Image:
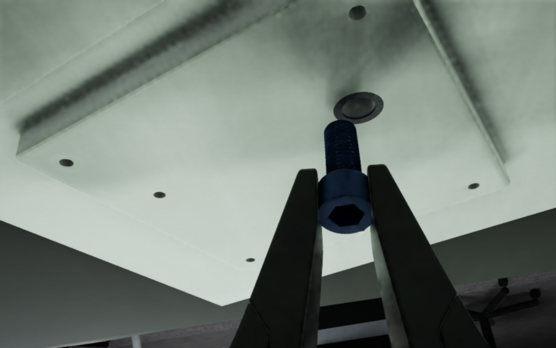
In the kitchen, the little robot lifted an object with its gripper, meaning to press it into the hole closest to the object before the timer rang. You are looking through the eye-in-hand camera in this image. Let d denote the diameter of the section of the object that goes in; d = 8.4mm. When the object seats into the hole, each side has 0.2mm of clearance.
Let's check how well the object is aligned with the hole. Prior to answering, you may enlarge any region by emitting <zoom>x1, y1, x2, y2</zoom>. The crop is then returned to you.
<zoom>220, 90, 390, 260</zoom>
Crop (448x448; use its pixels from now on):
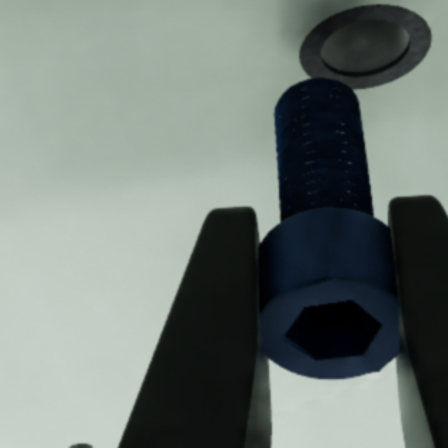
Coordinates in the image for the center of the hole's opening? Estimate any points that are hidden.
(365, 49)
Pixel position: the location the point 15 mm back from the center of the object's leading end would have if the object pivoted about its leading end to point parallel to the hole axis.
(339, 241)
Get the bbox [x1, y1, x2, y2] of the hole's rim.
[320, 19, 409, 76]
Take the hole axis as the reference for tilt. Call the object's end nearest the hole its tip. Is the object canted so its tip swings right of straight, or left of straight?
Right
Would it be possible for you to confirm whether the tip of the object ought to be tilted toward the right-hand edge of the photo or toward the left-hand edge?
It ought to be tilted toward the left-hand edge.
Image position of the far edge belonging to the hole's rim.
(369, 75)
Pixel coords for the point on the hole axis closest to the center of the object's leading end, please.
(375, 98)
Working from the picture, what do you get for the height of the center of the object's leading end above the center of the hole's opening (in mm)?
6
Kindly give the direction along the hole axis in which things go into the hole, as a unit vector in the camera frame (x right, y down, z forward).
[-0.07, -0.84, 0.53]
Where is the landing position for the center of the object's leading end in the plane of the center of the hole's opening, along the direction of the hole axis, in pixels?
(308, 59)
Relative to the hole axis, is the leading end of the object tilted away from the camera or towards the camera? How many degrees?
16° away
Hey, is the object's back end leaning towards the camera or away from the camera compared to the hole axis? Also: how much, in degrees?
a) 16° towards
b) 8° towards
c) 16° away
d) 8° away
a
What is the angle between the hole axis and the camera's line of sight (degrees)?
52
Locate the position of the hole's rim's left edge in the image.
(320, 57)
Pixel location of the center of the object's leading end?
(316, 108)
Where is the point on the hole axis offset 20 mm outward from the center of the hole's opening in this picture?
(399, 220)
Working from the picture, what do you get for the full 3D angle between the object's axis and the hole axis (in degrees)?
16
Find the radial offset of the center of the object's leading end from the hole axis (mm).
6
